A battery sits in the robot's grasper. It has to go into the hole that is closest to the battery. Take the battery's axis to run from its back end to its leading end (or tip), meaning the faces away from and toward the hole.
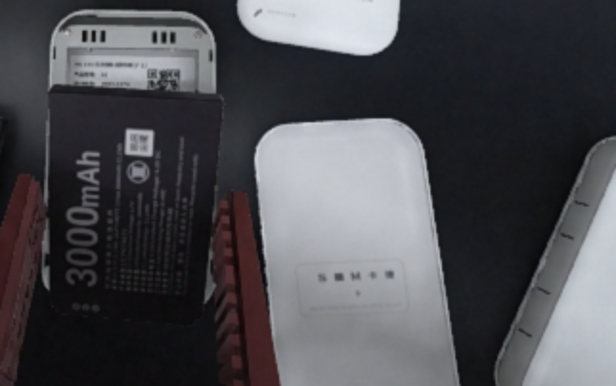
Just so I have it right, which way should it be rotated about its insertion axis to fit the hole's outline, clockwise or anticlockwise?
Anticlockwise
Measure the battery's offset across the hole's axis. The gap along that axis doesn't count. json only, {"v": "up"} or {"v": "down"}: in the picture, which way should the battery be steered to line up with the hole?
{"v": "up"}
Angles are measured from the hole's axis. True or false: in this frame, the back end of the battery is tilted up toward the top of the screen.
False
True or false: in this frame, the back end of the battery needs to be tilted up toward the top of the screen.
True
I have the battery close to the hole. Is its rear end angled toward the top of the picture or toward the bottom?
Bottom
